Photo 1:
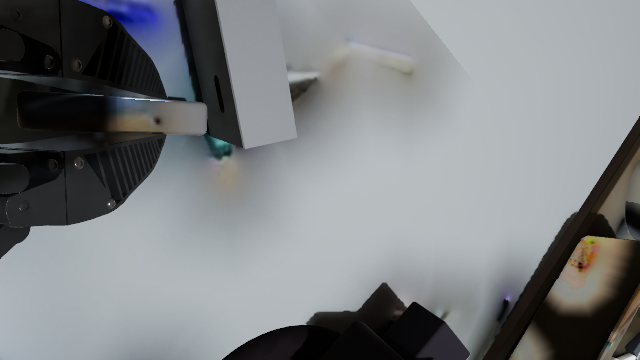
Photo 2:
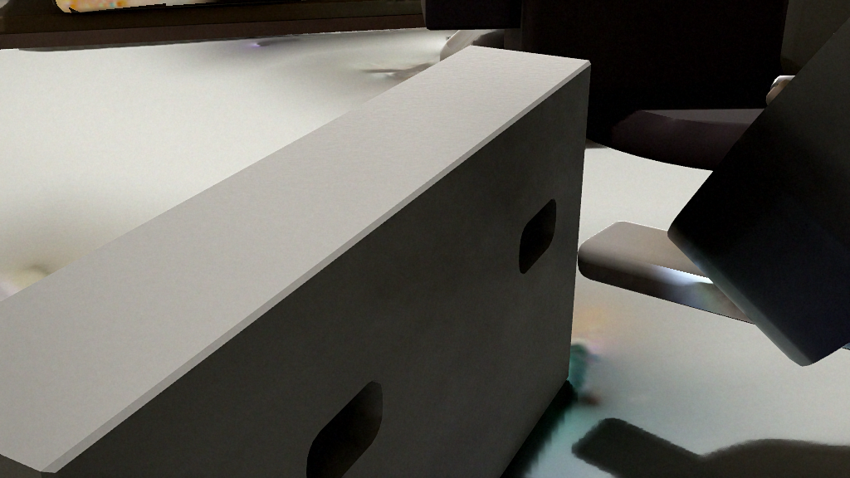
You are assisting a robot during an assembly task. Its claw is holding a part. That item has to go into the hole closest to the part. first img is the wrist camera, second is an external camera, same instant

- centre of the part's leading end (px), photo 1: (206, 119)
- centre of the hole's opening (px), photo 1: (219, 94)
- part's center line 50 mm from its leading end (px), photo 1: (84, 113)
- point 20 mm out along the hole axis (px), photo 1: (174, 101)
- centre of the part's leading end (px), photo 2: (594, 246)
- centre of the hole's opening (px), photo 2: (538, 235)
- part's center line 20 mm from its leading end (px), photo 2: (694, 271)
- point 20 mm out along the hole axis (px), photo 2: (649, 259)
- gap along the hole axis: 0.007 m
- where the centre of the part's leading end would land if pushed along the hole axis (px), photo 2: (557, 238)
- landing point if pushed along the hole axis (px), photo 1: (221, 116)
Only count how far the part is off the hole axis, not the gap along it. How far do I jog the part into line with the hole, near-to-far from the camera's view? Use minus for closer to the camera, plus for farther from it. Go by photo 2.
-12 mm
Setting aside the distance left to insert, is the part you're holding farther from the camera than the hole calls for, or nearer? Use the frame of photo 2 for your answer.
Farther
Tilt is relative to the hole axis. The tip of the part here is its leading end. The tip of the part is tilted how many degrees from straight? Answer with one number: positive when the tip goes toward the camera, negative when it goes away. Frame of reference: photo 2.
-14°
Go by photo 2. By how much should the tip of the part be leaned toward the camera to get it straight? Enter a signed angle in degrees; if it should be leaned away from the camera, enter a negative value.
14°
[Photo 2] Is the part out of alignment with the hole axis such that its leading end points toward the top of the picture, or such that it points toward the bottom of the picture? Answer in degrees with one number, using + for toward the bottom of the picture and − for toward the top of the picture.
-2
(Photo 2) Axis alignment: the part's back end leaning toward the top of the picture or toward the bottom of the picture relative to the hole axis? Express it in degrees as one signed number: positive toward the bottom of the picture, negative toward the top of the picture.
2
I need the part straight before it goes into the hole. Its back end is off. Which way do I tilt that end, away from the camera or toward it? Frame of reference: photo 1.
Away from the camera.
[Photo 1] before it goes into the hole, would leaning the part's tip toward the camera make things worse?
no
